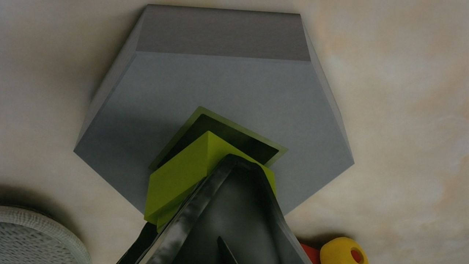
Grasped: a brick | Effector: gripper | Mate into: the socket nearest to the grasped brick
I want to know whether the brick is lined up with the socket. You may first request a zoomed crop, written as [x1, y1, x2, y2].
[110, 34, 340, 264]
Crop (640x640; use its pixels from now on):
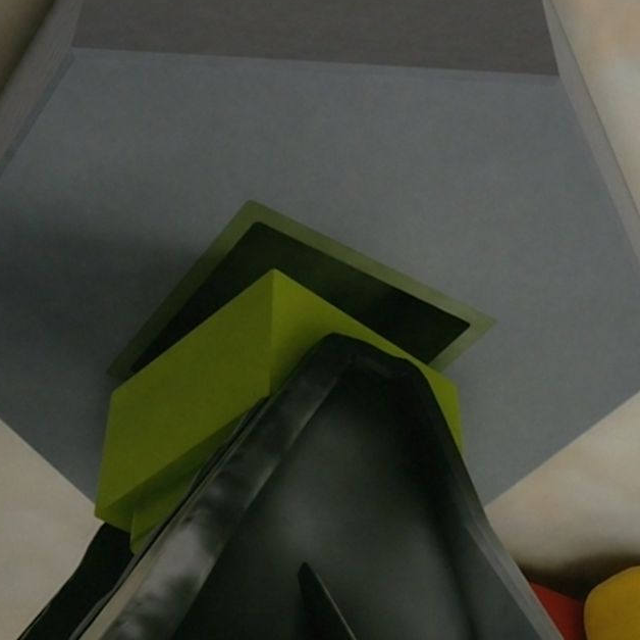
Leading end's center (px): (284, 387)
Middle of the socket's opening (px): (297, 347)
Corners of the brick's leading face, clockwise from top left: (110, 391), (273, 265), (457, 383), (292, 486)
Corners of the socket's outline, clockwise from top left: (256, 219), (472, 324), (331, 451), (128, 370)
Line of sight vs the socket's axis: 49°
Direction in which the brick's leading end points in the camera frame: [-0.02, -0.72, 0.70]
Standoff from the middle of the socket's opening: 4 mm
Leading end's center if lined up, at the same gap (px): (296, 373)
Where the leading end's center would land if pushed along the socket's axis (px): (284, 361)
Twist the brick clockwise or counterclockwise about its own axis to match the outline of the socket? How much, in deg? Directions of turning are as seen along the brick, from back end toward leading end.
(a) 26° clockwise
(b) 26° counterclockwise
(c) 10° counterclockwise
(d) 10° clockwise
c
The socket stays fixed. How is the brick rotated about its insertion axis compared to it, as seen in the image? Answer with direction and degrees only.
clockwise 10 degrees
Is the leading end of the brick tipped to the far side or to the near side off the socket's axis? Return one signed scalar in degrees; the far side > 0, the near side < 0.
-1
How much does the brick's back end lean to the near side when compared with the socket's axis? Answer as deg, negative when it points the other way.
-1
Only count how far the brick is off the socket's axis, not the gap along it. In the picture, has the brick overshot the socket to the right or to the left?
It has overshot to the left.
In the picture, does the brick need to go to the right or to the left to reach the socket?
It needs to go to the right.
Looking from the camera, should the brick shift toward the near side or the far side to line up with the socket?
Near side
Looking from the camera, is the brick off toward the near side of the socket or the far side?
Far side
